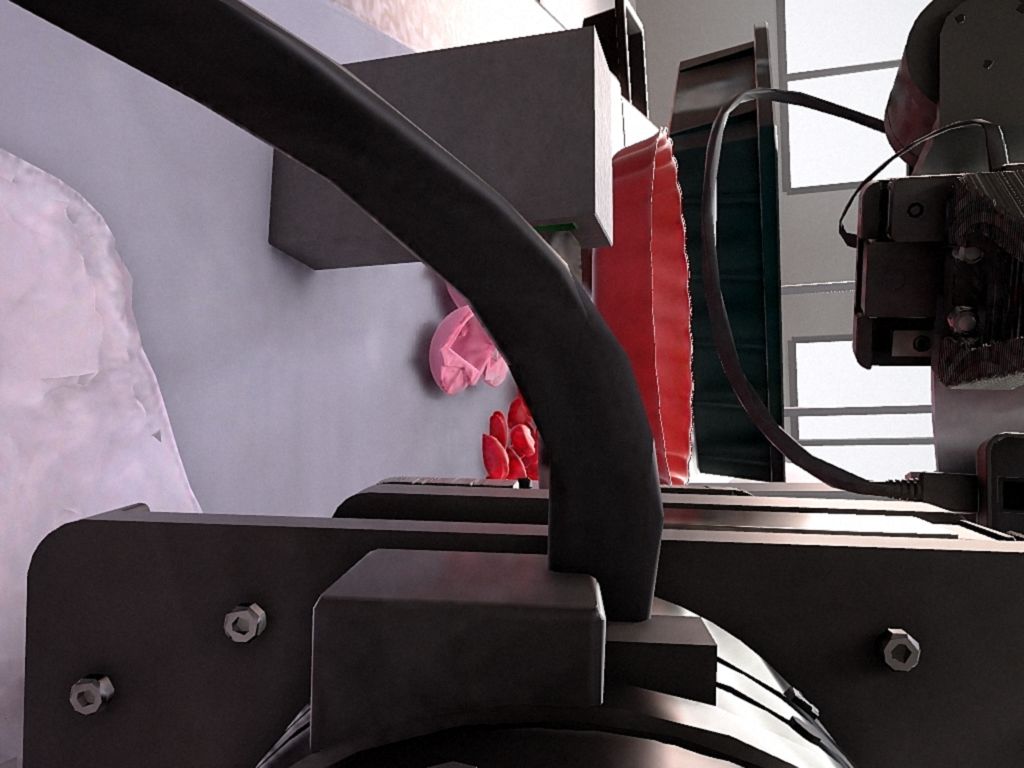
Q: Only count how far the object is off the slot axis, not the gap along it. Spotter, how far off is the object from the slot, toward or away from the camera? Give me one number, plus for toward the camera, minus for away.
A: -1.5 mm
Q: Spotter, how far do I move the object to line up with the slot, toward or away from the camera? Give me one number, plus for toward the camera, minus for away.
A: +1.5 mm
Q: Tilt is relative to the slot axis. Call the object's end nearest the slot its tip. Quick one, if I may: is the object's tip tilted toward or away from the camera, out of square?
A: Toward
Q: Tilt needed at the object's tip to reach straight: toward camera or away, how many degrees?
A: Away, 8°
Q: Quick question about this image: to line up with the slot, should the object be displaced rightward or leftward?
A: It should be displaced leftward.
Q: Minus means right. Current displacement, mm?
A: -2.2 mm
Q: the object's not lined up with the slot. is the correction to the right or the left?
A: to the left
